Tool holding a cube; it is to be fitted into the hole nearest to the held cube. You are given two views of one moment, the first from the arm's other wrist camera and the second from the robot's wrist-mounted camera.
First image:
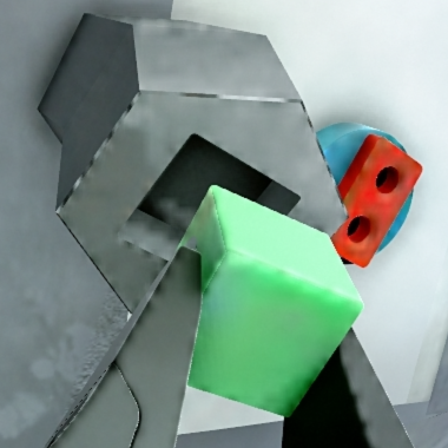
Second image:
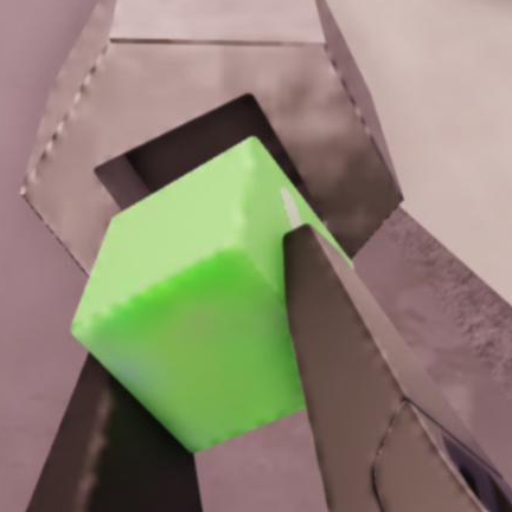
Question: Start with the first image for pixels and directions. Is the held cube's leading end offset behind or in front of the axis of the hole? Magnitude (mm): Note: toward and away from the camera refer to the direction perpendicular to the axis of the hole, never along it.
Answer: behind, 2 mm

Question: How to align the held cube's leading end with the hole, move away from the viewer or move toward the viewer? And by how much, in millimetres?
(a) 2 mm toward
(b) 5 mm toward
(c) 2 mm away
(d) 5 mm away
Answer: a

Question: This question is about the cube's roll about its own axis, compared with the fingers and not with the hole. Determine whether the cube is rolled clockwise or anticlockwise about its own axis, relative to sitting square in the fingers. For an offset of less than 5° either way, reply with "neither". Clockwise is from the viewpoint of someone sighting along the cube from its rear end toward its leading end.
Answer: neither

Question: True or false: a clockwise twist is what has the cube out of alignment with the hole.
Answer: False

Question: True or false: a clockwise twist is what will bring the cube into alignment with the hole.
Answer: True

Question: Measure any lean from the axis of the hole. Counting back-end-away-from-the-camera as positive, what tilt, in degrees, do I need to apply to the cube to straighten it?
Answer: 7 degrees

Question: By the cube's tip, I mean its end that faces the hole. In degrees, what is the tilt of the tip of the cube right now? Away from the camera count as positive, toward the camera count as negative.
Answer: +7°
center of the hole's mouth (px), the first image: (210, 216)
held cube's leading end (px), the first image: (240, 263)
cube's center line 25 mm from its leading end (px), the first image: (259, 334)
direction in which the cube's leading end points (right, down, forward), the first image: [-0.17, -0.46, 0.87]
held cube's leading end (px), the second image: (232, 240)
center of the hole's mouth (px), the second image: (213, 198)
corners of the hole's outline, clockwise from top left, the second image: (91, 169), (251, 90), (329, 226), (180, 289)
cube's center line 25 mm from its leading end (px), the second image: (213, 349)
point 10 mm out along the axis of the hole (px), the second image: (213, 232)
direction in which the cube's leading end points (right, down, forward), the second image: [0.12, -0.58, 0.80]
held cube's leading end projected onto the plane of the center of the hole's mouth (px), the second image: (230, 181)
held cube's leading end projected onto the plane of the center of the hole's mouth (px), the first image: (229, 219)

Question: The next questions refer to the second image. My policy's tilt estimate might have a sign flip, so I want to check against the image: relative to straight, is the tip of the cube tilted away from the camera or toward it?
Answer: The tip is tilted away from the camera.
